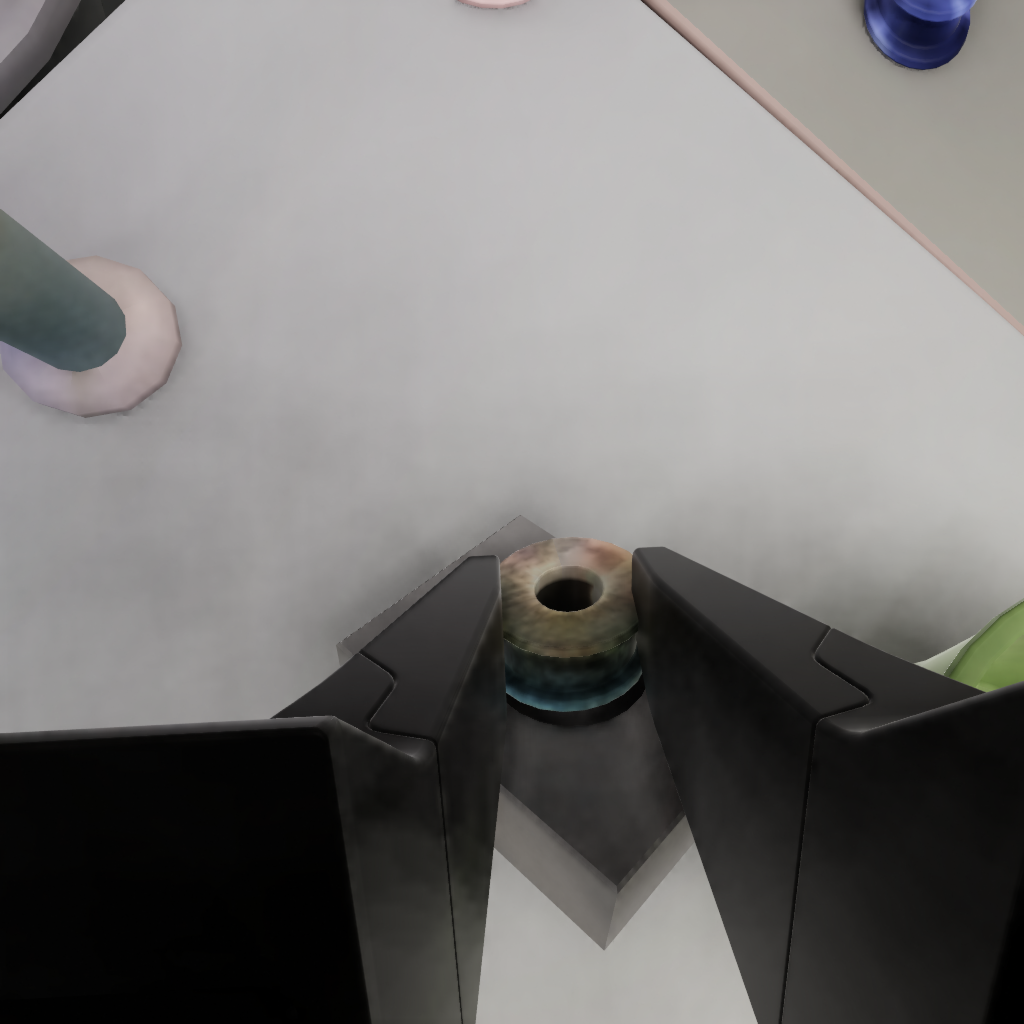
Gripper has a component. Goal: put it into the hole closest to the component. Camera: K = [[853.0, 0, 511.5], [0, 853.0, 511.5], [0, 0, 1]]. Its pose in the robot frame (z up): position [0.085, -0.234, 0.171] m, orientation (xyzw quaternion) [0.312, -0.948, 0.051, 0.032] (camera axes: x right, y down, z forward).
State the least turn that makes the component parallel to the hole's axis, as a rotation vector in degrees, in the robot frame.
[-2, -7, -4]
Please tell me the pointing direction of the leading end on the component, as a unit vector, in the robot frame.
[-0.57, 0.52, -0.64]
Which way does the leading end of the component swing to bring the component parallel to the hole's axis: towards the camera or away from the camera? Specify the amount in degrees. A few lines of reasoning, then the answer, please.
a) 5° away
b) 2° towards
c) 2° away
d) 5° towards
If it were straight, the component would be seen about 39° from end-on
It's seen about 44° from end-on
Its back end leans 44 - 39 = 5° away from the camera, so its leading end points towards the camera
=> a
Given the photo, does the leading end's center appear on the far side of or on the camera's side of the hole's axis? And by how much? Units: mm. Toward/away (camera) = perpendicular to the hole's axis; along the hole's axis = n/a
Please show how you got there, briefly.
Leading end at (567, 650), hole at (567, 655)
Gap along the axis ≈ 4.8 mm
Pushed straight in, it lands at (565, 671)
Its miss has a component of 15.6 px towards the camera
Scale that way ≈ 5.51 px/mm
Offset = 15.6 / 5.51 = 2.8 mm
=> 2.8 mm to the camera's side
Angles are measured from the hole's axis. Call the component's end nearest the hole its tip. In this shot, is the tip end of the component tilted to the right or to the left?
It's tilted to the right.
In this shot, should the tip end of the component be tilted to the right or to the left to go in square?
It should be tilted to the left.
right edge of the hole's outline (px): (651, 665)
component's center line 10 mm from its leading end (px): (563, 597)
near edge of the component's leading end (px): (560, 713)
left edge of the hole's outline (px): (484, 646)
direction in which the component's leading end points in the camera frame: [0.09, 0.80, 0.59]
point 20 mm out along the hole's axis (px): (577, 560)
